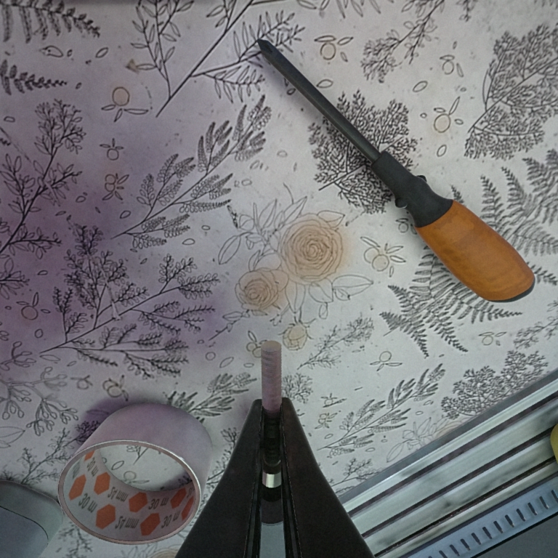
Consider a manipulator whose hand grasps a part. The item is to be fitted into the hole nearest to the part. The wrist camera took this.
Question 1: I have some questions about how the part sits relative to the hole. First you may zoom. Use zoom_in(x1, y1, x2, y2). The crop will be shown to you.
zoom_in(190, 358, 390, 558)
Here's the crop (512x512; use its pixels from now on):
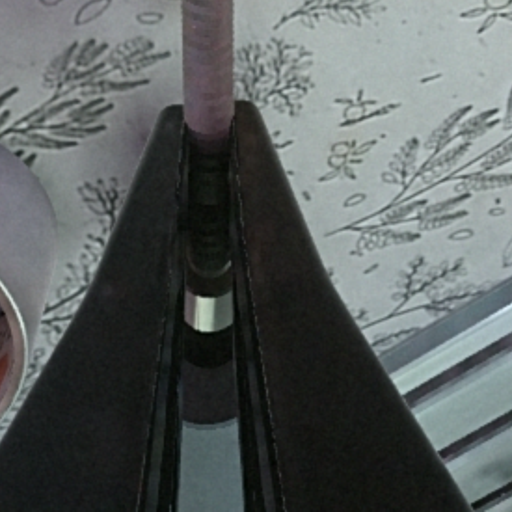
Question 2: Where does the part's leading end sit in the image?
[211, 288]
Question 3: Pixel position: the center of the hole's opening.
[210, 314]
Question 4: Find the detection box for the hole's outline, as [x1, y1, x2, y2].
[169, 268, 250, 368]
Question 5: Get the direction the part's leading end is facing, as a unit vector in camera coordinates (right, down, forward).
[0.00, 0.98, 0.20]
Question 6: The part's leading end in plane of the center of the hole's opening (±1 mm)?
No
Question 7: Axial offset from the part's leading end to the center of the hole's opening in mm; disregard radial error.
15 mm
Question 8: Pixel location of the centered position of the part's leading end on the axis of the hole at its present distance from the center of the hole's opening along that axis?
[207, 255]
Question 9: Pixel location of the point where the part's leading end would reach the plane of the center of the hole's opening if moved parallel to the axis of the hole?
[213, 350]
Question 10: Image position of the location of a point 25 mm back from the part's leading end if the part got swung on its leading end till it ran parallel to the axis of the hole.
[205, 172]
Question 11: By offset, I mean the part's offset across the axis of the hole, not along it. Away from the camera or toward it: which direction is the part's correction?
Away from the camera.
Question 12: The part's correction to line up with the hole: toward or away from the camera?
Away
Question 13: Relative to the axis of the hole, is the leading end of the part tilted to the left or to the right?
Left
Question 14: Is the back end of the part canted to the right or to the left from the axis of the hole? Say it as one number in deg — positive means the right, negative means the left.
2
